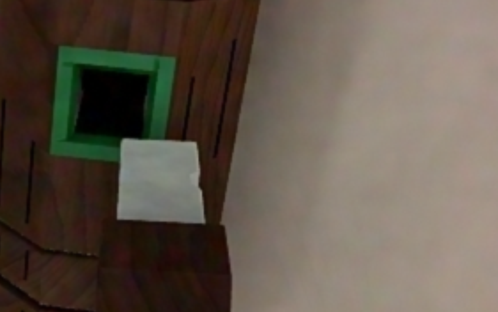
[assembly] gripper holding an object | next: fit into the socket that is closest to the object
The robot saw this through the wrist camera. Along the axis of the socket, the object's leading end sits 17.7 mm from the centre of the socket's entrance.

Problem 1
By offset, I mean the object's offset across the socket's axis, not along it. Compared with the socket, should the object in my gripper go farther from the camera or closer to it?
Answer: It should go closer to the camera.

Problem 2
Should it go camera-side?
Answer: Yes.

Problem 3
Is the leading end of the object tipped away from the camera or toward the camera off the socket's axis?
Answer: toward

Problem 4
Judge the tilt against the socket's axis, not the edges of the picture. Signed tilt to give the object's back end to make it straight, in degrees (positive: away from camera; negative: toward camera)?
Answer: -5°

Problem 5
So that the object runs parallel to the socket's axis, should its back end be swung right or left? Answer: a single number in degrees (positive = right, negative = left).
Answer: -1
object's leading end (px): (156, 163)
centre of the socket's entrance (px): (110, 107)
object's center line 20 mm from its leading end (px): (157, 224)
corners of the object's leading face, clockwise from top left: (127, 135), (189, 137), (184, 191), (124, 188)
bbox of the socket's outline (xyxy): [69, 66, 154, 147]
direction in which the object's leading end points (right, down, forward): [0.11, -0.51, 0.85]
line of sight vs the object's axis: 27 degrees
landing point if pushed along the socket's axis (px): (156, 127)
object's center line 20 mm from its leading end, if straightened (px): (155, 215)
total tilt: 5 degrees
